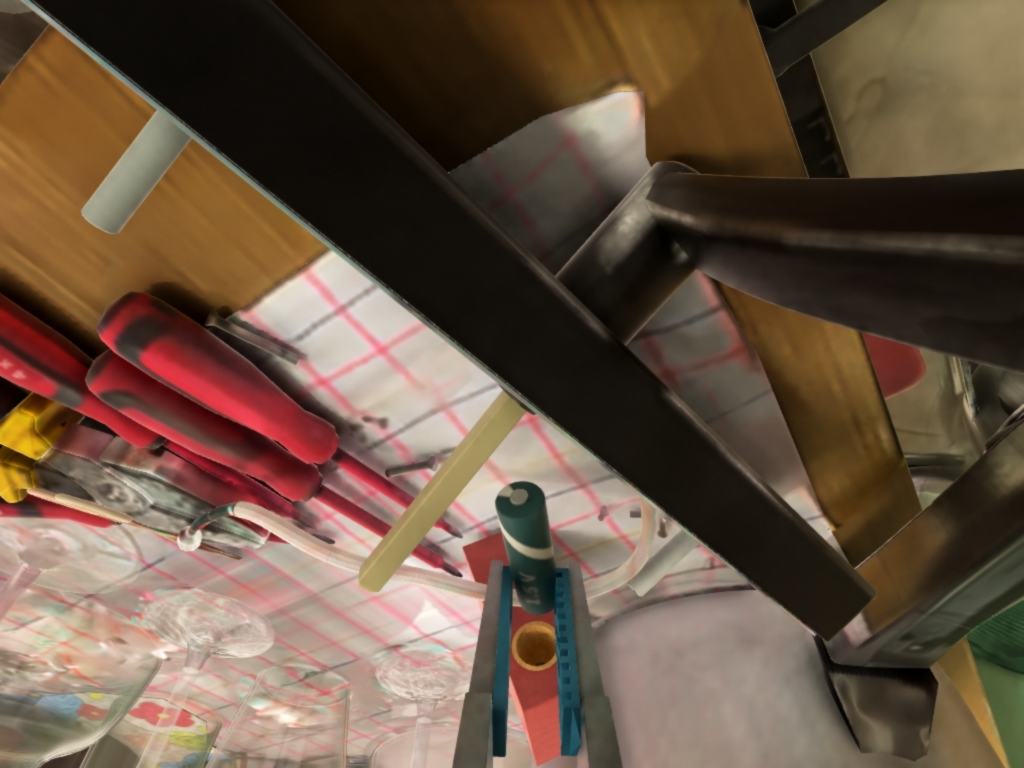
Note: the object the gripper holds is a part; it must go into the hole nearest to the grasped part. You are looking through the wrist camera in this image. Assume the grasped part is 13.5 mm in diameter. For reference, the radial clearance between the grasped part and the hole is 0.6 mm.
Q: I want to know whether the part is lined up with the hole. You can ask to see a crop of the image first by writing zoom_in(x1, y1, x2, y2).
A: zoom_in(400, 460, 670, 730)
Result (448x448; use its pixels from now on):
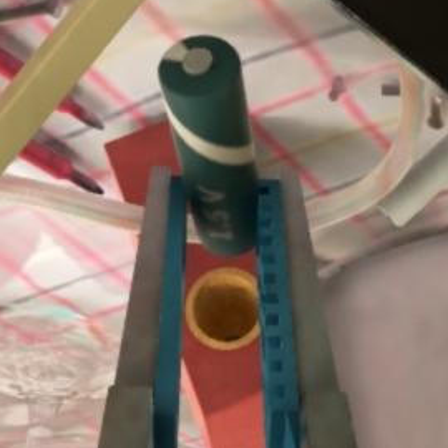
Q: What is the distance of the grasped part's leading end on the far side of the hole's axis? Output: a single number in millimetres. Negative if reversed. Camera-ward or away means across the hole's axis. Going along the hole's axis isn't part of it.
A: -2.9
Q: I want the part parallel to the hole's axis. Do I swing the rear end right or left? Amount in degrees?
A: Right, 1°
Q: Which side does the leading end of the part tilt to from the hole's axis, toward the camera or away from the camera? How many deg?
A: Toward, 1°
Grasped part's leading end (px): [231, 225]
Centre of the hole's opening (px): [226, 307]
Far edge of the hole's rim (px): [221, 274]
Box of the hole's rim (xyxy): [192, 274, 260, 341]
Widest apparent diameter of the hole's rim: 69 px
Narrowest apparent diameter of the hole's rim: 67 px
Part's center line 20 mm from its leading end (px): [218, 162]
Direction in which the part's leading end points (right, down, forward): [0.14, 0.79, 0.60]
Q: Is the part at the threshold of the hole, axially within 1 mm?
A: No
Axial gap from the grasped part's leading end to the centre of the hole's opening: 35.6 mm
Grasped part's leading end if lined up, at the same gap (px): [209, 215]
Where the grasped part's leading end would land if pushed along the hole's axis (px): [246, 317]
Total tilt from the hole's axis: 1°
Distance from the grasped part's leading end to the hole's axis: 4.8 mm
